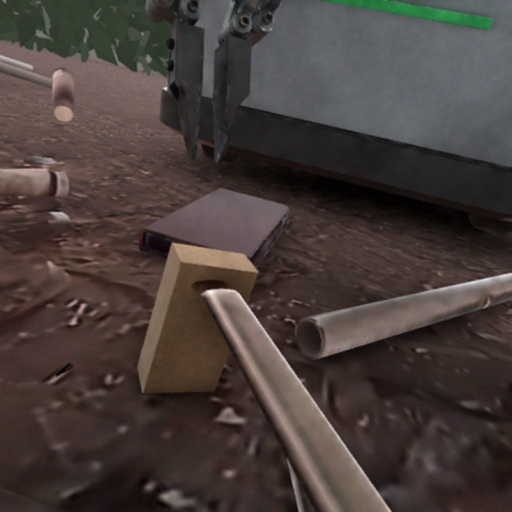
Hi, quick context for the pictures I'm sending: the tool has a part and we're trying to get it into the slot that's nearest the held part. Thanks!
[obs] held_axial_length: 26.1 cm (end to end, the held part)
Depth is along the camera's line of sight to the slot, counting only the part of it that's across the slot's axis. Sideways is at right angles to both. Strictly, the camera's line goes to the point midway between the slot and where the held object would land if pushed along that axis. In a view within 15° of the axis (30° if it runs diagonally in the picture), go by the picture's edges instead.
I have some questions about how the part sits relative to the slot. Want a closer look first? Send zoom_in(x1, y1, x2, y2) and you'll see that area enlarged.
zoom_in(140, 240, 280, 380)
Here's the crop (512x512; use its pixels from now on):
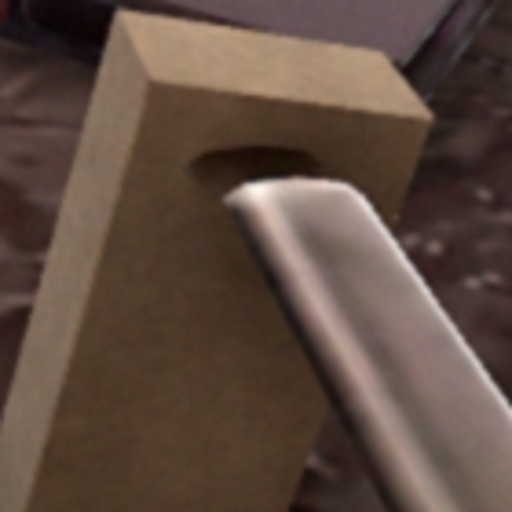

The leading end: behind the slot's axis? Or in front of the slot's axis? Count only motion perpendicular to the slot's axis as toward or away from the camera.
In front

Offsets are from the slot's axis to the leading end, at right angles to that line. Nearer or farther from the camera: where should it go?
farther

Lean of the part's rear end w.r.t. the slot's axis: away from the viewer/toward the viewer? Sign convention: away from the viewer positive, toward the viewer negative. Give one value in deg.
-2

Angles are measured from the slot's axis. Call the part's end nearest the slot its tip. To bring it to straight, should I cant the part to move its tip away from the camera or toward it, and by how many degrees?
Tip toward the camera, 2°
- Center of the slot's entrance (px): [253, 167]
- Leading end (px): [294, 197]
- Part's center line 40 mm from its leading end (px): [464, 474]
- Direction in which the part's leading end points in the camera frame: [-0.37, -0.40, 0.84]
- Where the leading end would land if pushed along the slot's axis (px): [259, 138]
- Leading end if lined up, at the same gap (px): [287, 228]
